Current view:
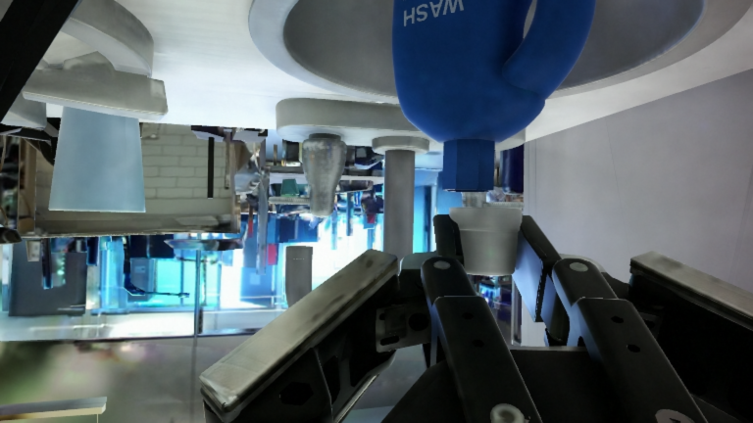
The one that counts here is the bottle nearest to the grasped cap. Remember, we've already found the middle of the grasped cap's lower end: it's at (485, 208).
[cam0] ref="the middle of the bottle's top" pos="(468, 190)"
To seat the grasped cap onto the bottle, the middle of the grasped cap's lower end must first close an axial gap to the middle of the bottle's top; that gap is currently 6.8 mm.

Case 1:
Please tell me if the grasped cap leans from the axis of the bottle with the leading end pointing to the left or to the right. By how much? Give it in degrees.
0°
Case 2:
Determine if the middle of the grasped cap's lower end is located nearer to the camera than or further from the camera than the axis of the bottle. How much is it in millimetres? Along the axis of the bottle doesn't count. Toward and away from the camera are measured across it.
Hard to tell from this view: somewhere between 23.0 mm nearer and 0.0 mm. A closer look or another angle would help.
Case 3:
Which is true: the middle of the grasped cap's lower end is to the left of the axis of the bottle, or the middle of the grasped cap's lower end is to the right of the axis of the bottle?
Right
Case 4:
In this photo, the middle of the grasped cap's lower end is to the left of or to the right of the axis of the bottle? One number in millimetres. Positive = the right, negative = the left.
+6.2
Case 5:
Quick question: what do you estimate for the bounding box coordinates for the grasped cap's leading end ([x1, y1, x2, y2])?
[449, 206, 522, 209]
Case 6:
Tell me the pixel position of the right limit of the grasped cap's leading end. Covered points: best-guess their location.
(522, 209)
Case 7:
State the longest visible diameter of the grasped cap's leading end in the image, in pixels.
73
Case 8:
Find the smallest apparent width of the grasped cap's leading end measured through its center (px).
2
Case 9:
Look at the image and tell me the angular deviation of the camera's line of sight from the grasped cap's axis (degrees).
88
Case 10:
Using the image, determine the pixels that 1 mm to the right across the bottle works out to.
2.7
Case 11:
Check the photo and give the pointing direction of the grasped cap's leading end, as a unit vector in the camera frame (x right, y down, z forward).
[0.03, -1.00, 0.01]
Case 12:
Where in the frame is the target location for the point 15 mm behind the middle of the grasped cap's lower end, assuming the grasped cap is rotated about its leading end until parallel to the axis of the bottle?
(484, 250)
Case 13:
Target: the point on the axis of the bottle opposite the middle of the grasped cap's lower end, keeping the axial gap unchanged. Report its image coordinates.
(467, 208)
